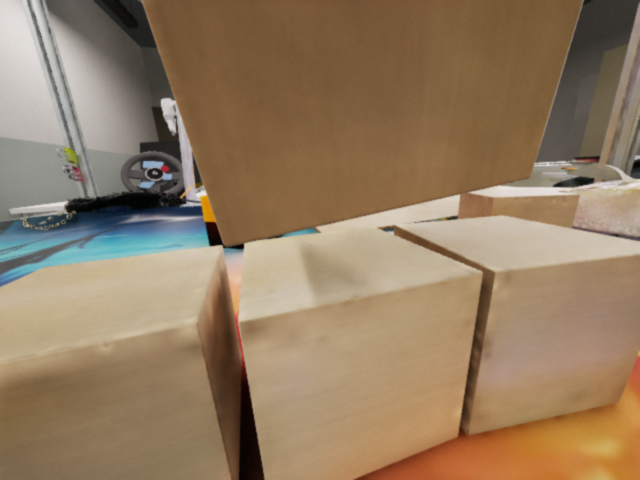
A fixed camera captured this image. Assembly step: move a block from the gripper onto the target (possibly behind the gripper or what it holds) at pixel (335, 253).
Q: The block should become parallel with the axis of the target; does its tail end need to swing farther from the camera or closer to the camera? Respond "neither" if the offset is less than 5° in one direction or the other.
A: Farther
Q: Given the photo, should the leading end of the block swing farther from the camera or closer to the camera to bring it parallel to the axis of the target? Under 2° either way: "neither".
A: Closer
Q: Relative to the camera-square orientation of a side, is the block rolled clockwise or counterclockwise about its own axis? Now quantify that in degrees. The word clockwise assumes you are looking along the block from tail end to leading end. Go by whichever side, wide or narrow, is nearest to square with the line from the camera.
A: Counterclockwise, 21.0°
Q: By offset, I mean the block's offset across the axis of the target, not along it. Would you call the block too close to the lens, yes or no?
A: Yes
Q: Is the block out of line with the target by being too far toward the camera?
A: Yes
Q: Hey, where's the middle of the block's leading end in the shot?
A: (340, 177)
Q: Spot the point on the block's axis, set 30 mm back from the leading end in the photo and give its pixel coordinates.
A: (330, 37)
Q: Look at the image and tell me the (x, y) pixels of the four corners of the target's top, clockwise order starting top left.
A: (243, 241), (373, 225), (486, 271), (236, 322)
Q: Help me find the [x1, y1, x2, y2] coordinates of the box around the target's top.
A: [236, 225, 486, 322]
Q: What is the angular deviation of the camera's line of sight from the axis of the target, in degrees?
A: 70.6°
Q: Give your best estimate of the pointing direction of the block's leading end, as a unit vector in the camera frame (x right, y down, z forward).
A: [0.11, 0.88, 0.46]
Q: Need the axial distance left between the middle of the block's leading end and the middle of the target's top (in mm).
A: 24 mm
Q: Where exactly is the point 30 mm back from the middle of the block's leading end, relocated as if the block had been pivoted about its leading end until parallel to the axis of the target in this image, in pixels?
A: (336, 47)
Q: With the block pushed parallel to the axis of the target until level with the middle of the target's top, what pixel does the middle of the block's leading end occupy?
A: (342, 261)
